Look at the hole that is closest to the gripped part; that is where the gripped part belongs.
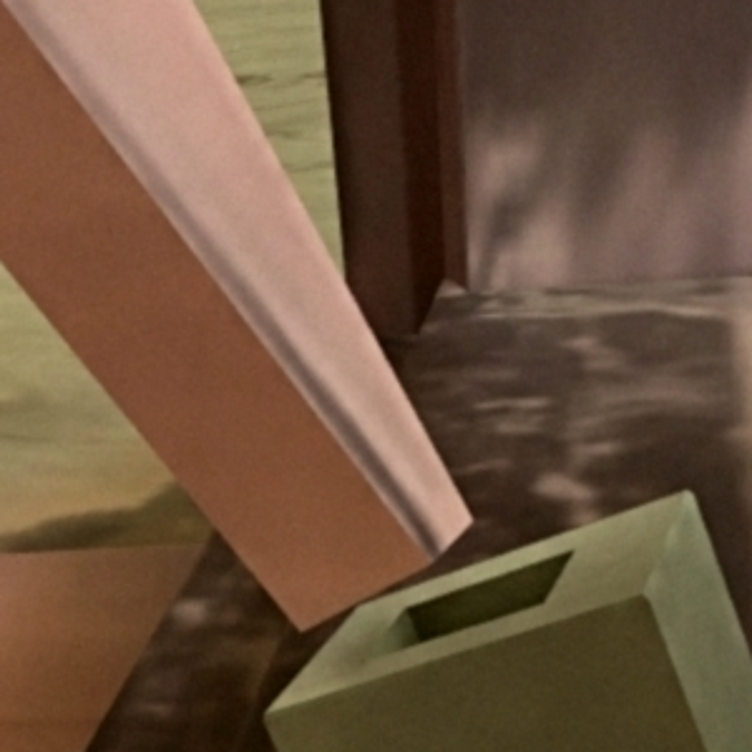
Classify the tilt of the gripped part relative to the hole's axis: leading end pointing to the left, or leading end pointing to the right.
Right
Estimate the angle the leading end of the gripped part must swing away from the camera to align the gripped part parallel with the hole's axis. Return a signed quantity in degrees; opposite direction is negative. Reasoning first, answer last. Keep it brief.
If it were straight, the gripped part would be seen about 78° from end-on
It's seen about 82° from end-on
Its tail end leans 82 - 78 = 4° further from the camera, so its leading end points nearer to the camera
=> +4
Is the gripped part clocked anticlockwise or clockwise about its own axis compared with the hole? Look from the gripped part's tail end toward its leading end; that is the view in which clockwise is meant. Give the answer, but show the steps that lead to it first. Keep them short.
Across its leading end, its midline runs from (323, 611) to (452, 542)
Matched to the hole, that would run from (314, 620) to (461, 533)
So it's rolled about 14° clockwise
=> Clockwise
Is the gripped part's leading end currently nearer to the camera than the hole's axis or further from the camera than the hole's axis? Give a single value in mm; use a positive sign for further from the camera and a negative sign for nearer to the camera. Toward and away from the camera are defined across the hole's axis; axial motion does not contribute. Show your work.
Leading end at (384, 578), hole at (468, 605)
Gap along the axis ≈ 5.5 mm
Pushed straight in, it lands at (408, 631)
Its miss has a component of 1.1 px further from the camera
Scale that way ≈ 2.63 px/mm
Offset = 1.1 / 2.63 = 0.4 mm
=> +0.4
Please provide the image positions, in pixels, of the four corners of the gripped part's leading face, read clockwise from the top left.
(300, 633), (345, 590), (474, 521), (430, 564)
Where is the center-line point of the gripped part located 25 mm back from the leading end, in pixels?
(228, 342)
